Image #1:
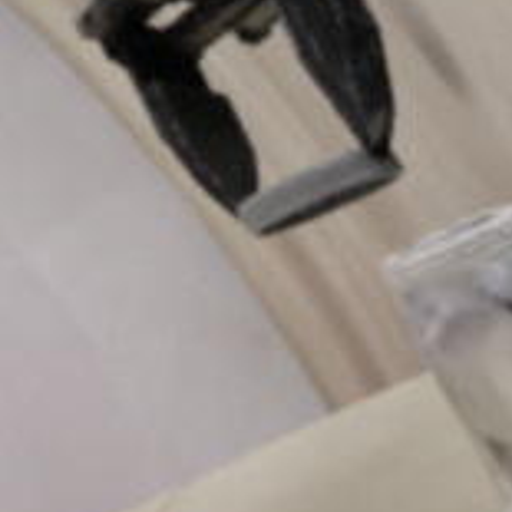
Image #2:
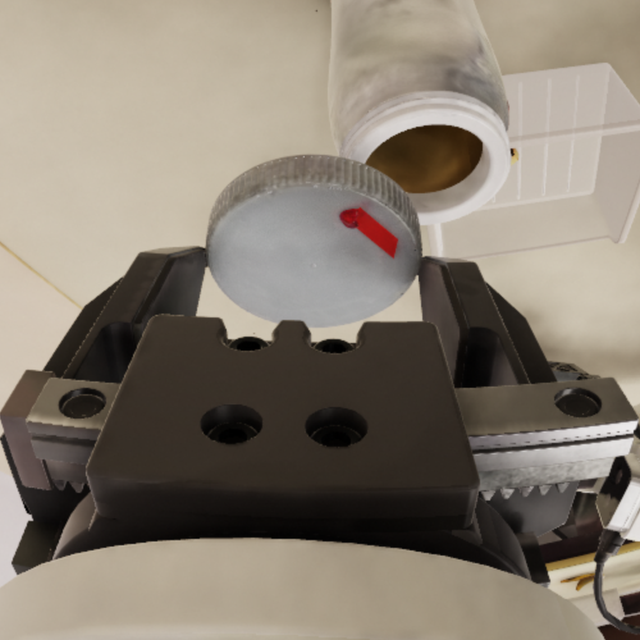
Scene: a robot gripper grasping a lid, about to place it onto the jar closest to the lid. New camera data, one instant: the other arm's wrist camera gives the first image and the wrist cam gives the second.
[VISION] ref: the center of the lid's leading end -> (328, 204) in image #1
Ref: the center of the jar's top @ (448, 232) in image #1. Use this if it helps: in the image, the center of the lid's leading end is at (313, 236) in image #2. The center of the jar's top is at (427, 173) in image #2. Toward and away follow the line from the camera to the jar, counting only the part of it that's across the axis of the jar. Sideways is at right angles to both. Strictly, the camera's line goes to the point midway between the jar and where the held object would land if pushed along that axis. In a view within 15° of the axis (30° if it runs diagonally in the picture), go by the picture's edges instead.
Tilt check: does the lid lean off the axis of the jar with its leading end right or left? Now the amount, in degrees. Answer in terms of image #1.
Left, 3 deg
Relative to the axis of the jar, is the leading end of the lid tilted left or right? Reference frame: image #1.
Left
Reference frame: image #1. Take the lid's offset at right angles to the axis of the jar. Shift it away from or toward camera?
Toward
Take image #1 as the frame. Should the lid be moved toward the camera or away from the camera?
toward the camera
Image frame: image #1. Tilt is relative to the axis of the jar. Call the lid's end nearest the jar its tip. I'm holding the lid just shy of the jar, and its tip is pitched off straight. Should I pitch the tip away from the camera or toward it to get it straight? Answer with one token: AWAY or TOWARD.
AWAY
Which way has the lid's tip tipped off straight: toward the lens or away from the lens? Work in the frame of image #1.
Toward the lens, by 5°.
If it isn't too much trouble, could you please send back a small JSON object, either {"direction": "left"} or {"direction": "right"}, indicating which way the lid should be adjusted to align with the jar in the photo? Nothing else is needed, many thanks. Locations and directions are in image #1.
{"direction": "right"}
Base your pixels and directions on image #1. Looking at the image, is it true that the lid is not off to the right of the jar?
Yes
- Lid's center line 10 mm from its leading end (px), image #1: (309, 174)
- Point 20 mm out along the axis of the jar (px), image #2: (435, 233)
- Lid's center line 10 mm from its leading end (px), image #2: (313, 267)
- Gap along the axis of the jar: 20.0 mm
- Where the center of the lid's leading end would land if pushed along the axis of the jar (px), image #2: (314, 176)
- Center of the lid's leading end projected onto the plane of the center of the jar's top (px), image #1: (369, 265)
